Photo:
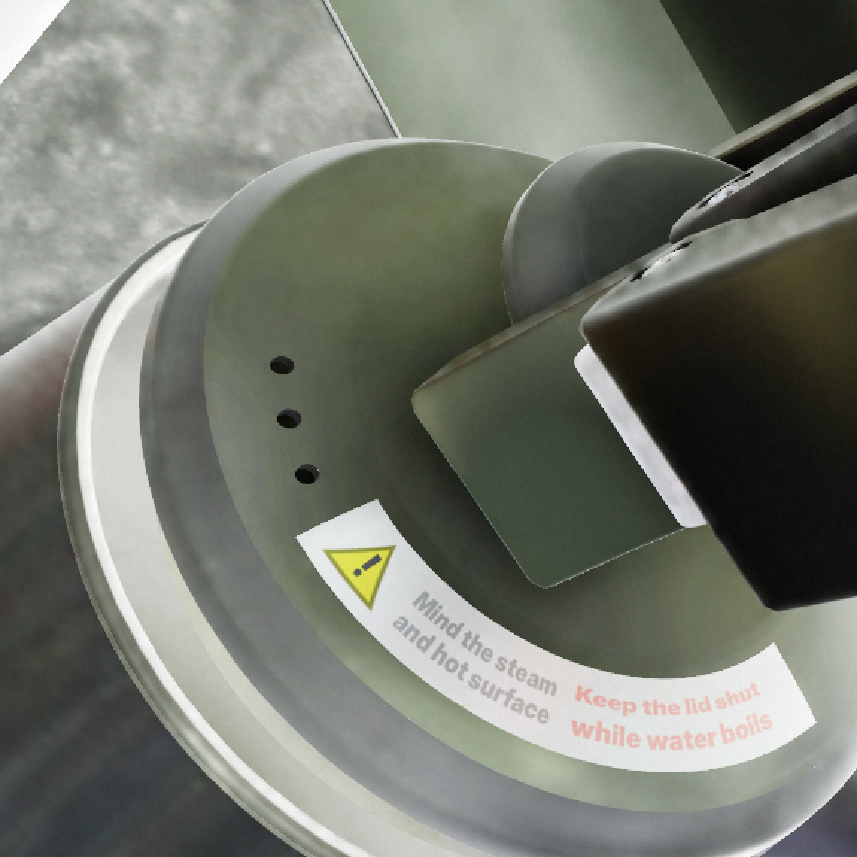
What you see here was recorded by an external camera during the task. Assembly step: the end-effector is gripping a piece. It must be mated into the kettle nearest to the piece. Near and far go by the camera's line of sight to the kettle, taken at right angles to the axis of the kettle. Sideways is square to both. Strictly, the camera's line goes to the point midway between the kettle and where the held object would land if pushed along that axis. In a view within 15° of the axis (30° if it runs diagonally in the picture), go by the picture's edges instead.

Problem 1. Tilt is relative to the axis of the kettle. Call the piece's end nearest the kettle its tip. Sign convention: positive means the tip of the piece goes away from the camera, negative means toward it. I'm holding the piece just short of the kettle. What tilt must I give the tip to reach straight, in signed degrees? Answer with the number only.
-4
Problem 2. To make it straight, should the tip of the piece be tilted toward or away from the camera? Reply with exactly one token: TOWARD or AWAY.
TOWARD
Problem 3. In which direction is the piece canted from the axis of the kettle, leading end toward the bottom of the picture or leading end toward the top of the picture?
Down
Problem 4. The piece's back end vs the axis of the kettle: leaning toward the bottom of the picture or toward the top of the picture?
Up
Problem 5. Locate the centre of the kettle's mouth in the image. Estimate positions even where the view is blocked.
[427, 546]
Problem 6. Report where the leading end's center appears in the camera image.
[471, 556]
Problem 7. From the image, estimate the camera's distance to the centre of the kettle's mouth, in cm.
40.1 cm
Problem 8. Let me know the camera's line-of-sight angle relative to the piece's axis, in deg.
43 degrees
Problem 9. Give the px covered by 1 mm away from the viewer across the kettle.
6.9
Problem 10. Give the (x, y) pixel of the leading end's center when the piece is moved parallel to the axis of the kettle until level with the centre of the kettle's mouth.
[448, 577]
